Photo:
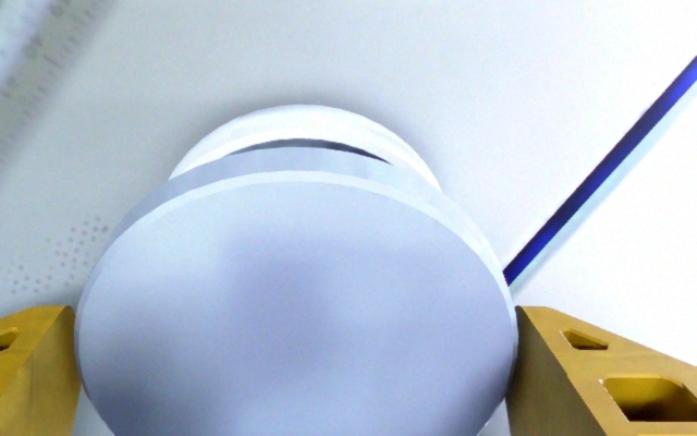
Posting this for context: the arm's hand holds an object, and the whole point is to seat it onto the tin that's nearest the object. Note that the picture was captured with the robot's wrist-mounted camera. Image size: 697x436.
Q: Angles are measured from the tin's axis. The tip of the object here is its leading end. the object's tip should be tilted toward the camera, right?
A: no

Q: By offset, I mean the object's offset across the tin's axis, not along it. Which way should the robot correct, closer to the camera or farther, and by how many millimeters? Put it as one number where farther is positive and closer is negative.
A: +3.2 mm

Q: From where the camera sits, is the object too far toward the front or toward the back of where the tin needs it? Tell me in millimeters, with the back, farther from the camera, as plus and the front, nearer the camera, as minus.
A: -3.2 mm

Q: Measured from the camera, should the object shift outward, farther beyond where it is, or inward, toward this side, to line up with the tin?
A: Outward
